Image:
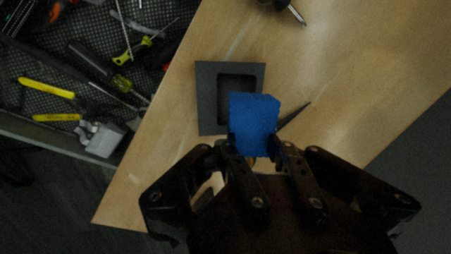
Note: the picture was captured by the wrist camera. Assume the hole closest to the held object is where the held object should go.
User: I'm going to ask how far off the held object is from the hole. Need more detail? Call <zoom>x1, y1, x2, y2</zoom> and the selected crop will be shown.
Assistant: <zoom>190, 60, 310, 180</zoom>
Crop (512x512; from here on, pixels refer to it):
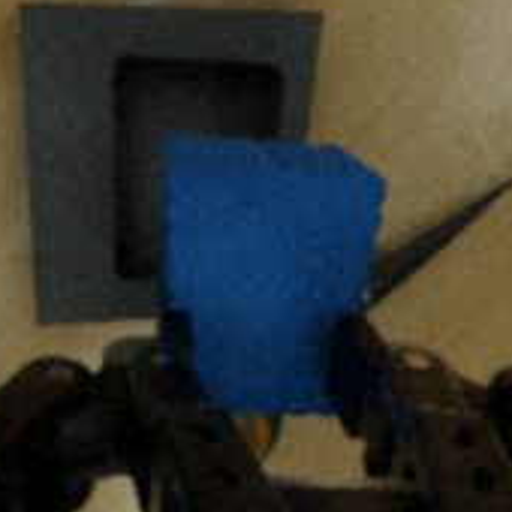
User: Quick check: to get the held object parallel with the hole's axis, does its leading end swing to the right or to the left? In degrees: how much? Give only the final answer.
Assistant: 10.1° left
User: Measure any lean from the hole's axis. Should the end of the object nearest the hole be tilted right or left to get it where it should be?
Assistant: left
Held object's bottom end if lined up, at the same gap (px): (223, 201)
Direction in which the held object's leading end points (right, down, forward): [-0.01, -0.41, 0.91]
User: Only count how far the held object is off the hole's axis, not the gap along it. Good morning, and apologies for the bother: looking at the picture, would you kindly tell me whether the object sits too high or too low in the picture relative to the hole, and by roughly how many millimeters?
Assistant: Too low, by 14.8 mm
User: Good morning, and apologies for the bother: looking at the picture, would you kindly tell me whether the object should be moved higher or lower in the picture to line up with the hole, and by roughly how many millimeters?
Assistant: Higher, by 14.8 mm
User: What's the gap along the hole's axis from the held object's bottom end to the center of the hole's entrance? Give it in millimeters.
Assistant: Unclear from this far: roughly 20 to 40 mm. A closer look would help.
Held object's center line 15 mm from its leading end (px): (253, 275)
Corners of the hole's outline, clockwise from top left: (113, 55), (286, 58), (263, 274), (113, 281)
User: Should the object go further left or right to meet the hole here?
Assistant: left
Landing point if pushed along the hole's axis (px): (214, 221)
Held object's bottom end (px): (244, 253)
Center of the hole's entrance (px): (195, 175)
